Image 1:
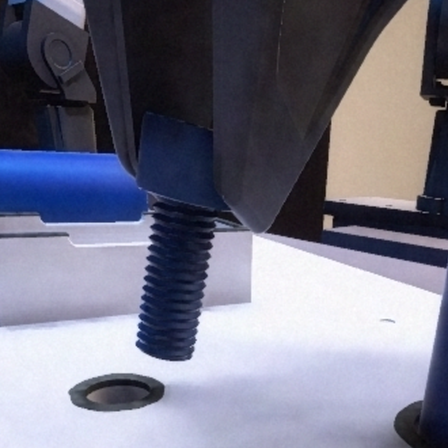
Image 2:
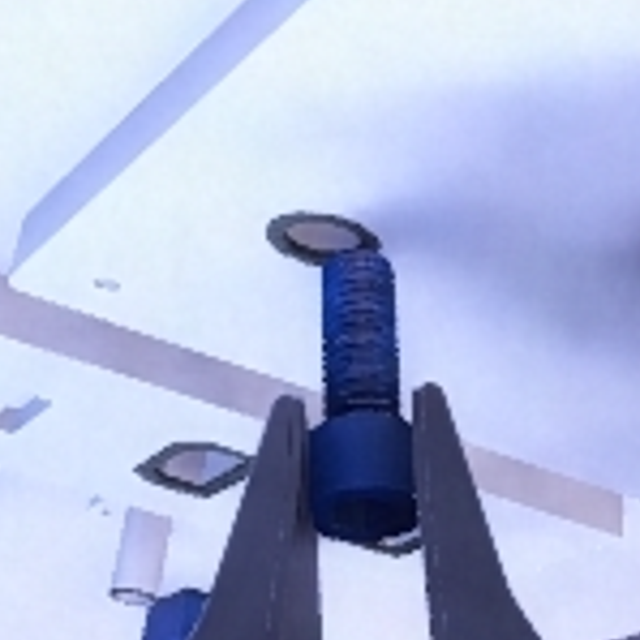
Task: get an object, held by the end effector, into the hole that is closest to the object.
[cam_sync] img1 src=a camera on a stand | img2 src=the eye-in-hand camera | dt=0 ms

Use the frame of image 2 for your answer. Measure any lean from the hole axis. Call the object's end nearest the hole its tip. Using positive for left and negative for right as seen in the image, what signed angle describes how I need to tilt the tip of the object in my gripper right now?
-8.3°
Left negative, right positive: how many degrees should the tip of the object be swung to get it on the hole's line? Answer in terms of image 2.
8.3°
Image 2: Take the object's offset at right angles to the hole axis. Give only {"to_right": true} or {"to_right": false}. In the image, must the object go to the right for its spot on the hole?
{"to_right": false}
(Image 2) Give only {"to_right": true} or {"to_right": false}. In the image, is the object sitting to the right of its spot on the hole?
{"to_right": true}
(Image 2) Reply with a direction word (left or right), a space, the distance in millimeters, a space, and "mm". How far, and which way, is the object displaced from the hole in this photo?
right 4.3 mm
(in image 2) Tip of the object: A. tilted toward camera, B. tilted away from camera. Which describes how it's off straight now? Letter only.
B
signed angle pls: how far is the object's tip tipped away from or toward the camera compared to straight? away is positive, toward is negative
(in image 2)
+7.2°
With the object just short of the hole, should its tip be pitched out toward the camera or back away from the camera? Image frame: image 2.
Out toward the camera
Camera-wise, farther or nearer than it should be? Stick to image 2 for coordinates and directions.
Nearer
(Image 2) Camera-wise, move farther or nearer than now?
Farther
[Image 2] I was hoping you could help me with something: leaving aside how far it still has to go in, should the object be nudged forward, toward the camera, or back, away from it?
back
